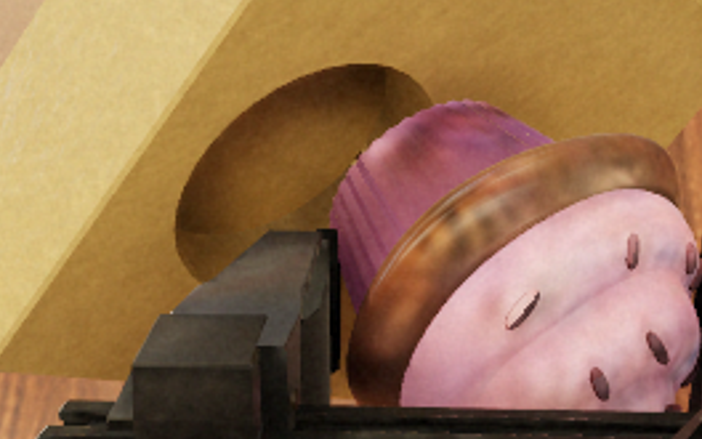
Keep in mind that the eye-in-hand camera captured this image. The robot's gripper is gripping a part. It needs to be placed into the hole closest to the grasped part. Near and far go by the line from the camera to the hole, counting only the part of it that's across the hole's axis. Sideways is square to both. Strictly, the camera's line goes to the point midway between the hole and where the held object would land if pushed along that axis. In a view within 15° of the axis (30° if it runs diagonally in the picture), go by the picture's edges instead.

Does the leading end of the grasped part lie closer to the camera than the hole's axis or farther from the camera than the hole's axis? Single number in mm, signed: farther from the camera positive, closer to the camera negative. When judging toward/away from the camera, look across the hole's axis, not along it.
13

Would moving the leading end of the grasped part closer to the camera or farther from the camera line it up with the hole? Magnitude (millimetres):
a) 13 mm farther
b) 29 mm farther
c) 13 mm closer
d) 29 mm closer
c

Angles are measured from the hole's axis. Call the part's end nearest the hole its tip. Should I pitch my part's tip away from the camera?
Yes.
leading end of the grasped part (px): x=417, y=179
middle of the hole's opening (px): x=313, y=186
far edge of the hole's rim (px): x=369, y=247
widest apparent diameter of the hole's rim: 298 px
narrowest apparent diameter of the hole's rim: 183 px
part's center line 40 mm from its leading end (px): x=585, y=383
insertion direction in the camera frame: [-0.57, -0.64, 0.52]
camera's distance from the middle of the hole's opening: 15.9 cm
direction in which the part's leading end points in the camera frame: [-0.56, -0.67, 0.49]

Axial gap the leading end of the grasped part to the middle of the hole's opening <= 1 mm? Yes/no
yes
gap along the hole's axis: 1 mm
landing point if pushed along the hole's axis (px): x=414, y=175
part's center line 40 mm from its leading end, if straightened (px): x=587, y=375
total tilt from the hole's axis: 3°
